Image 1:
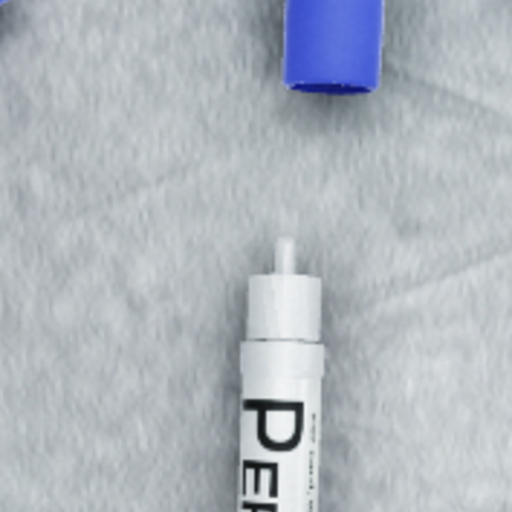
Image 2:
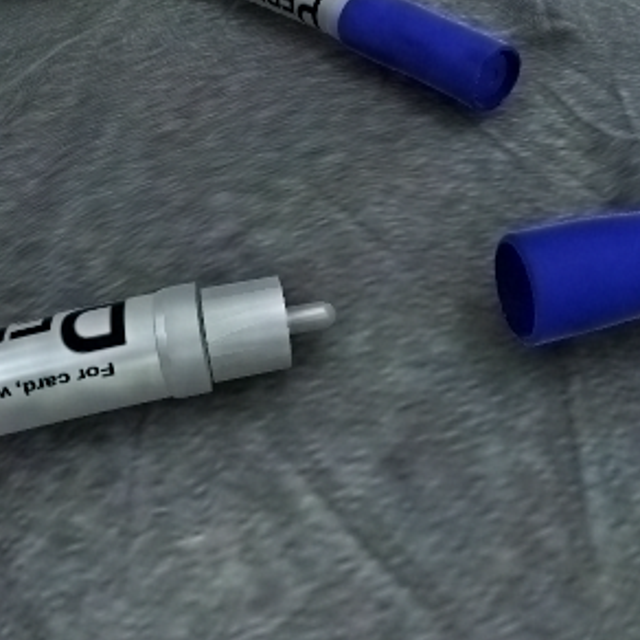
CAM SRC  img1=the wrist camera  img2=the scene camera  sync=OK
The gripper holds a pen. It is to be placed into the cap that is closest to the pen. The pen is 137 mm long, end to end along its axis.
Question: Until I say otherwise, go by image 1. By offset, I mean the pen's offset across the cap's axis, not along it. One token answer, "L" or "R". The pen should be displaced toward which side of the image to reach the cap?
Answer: R
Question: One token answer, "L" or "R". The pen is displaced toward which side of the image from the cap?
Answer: L
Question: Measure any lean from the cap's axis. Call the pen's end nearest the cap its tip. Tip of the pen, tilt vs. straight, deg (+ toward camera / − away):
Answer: -8.6°
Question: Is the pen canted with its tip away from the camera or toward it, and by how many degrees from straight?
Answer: Tip away from the camera, 8.6°
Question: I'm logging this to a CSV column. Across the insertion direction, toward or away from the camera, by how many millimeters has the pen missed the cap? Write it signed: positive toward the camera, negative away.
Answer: -2.7
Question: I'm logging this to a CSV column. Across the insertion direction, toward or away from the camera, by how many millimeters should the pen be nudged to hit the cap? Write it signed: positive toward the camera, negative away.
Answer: 2.7
